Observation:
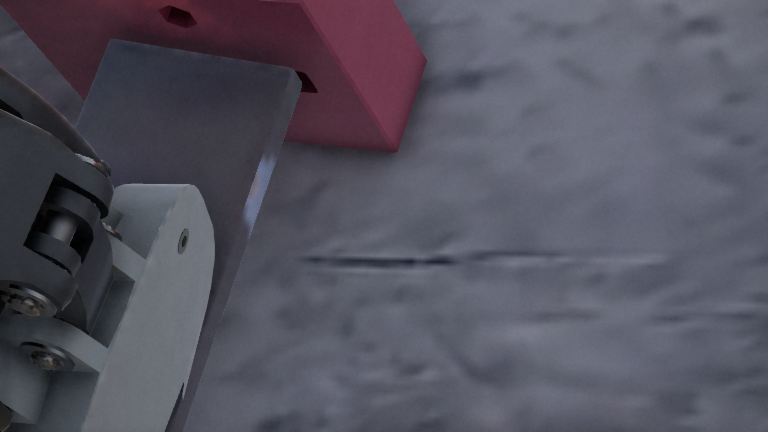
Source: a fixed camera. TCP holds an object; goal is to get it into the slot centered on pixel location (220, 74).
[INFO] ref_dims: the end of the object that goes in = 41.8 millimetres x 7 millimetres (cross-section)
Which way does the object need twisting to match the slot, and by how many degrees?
Counterclockwise, 4.9°
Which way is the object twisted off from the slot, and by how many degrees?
Clockwise, 4.9°
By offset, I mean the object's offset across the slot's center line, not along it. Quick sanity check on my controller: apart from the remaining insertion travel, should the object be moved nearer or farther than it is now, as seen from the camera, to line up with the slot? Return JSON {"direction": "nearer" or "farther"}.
{"direction": "farther"}
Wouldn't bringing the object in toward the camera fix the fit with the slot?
No
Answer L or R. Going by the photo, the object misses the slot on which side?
L
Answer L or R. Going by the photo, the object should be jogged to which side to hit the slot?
R
